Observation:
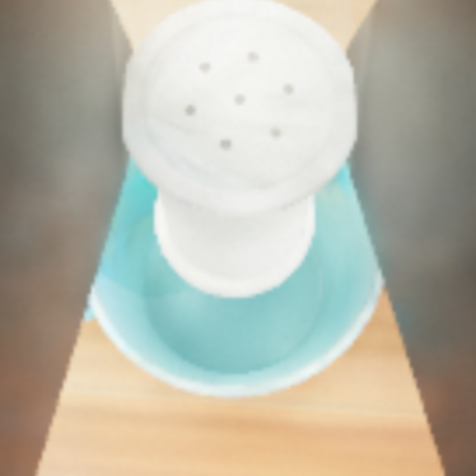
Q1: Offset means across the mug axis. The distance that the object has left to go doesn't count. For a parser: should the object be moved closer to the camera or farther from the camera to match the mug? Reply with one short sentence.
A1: It should be moved closer to the camera.
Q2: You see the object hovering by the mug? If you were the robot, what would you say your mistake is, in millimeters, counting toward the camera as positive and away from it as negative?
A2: -2.3 mm
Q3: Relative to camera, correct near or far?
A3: Near
